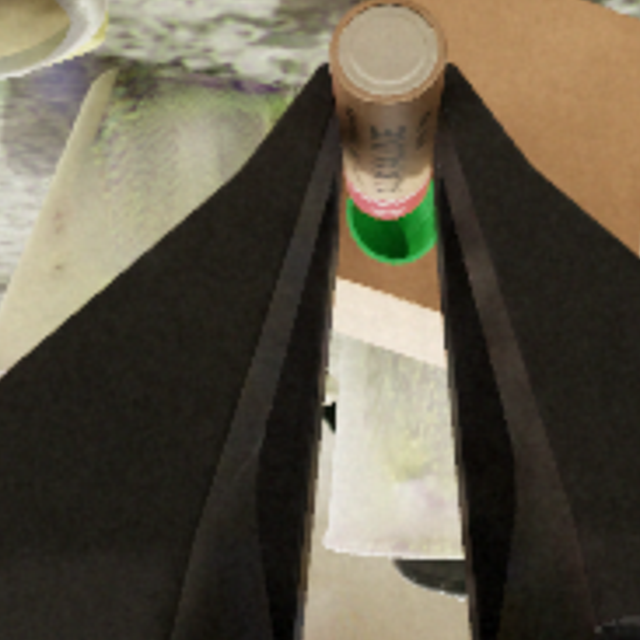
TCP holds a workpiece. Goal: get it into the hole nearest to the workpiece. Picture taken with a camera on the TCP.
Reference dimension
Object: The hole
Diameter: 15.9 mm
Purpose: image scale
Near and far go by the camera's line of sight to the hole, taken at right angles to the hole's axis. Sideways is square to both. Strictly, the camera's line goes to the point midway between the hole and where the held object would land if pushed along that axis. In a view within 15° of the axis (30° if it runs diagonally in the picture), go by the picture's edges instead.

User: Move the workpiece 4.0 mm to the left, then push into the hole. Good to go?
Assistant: Not yet. That move goes the wrong way. Tilt the workpiece's tail end 8.2 deg to the right and 5.0 deg away from the viewer, pivoting on its leading end. Move the workpiece 4.0 mm to the right. Then guide it straight in.
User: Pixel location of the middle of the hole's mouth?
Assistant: (395, 211)
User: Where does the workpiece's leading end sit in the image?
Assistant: (388, 178)
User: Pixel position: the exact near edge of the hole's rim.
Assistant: (372, 251)
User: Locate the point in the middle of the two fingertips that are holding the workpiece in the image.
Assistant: (387, 95)
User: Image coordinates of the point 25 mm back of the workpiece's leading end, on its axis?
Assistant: (388, 124)
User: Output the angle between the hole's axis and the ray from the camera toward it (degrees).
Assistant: 17.9 deg
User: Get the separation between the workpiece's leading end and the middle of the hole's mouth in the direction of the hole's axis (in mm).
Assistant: 10.5 mm
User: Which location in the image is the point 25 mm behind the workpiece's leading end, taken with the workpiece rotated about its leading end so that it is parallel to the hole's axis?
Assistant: (416, 124)
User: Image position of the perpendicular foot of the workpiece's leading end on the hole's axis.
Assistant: (406, 193)
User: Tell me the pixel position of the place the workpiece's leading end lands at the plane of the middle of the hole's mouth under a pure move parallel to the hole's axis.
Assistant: (378, 195)
